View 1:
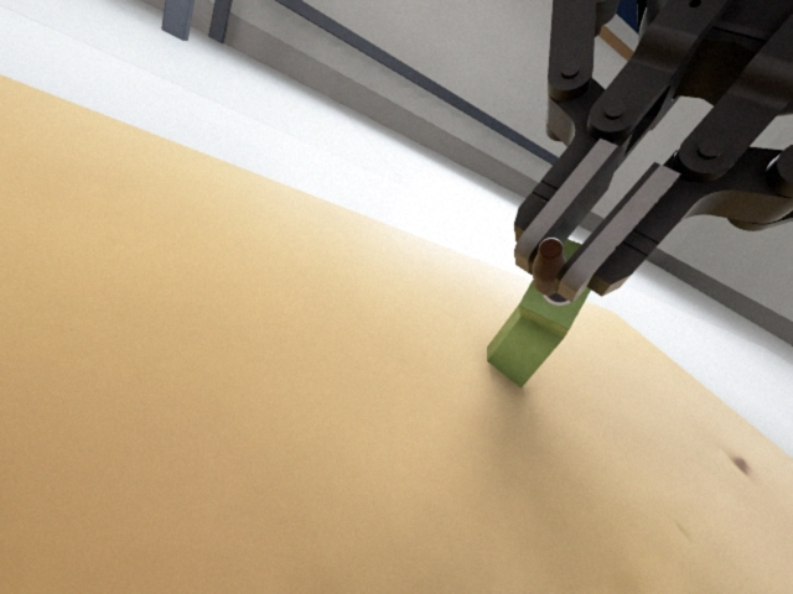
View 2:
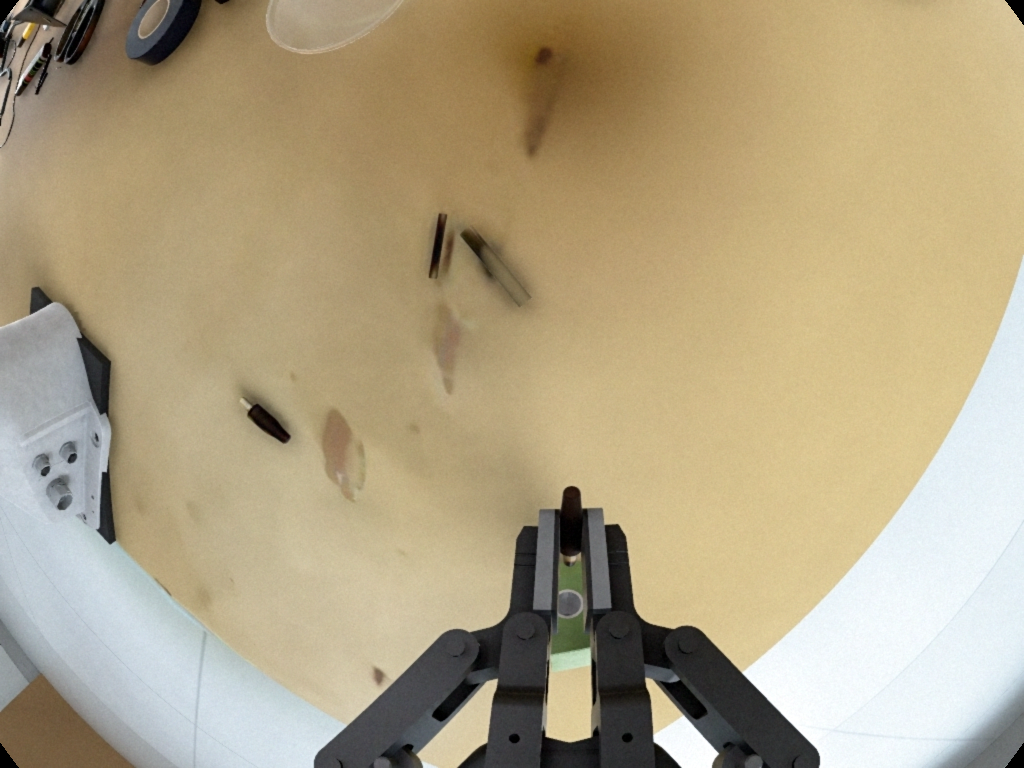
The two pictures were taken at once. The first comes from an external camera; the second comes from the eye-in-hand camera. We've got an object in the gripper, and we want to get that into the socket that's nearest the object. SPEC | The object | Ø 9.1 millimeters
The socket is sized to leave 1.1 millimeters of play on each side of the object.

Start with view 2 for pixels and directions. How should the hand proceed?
Shift the object 7.9 mm closer to the camera. Then push it straight in.
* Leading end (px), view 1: [547, 288]
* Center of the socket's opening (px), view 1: [559, 289]
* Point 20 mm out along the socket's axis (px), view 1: [562, 275]
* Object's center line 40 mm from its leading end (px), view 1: [550, 251]
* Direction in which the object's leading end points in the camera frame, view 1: [0.37, 0.21, 0.91]
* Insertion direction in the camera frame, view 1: [0.36, 0.22, 0.91]
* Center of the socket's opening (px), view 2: [567, 603]
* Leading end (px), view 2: [569, 561]
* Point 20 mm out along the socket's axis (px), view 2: [568, 583]
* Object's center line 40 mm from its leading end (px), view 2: [571, 498]
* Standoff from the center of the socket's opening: 24.1 mm
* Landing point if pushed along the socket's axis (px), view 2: [568, 587]
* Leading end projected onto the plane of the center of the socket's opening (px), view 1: [545, 302]
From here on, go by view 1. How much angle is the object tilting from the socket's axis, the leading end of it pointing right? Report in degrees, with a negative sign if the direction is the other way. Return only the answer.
0.7
